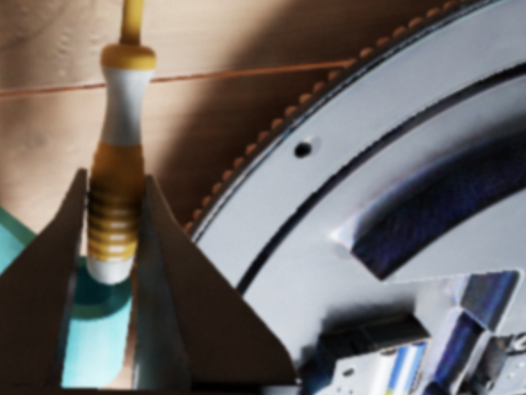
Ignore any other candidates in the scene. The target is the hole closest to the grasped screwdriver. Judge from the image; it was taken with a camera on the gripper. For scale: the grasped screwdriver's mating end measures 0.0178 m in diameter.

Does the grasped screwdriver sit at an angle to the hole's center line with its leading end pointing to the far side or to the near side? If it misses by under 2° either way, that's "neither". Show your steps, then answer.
If it were straight, the grasped screwdriver would be seen about 49° from end-on
It's seen about 57° from end-on
Its rear end leans 57 - 49 = 8° to the far side, so its leading end points to the near side
Answer: near side
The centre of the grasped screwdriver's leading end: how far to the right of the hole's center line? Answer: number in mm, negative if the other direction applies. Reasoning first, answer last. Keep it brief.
Leading end at (108, 275), hole at (87, 284)
Gap along the axis ≈ 4.2 mm
Pushed straight in, it lands at (107, 285)
Its miss has a component of 20.0 px right
Scale that way ≈ 2.96 px/mm
Offset = 20.0 / 2.96 = 6.8 mm
Answer: 6.8
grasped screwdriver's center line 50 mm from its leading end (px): (121, 133)
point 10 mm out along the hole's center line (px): (89, 261)
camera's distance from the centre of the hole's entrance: 17.1 cm
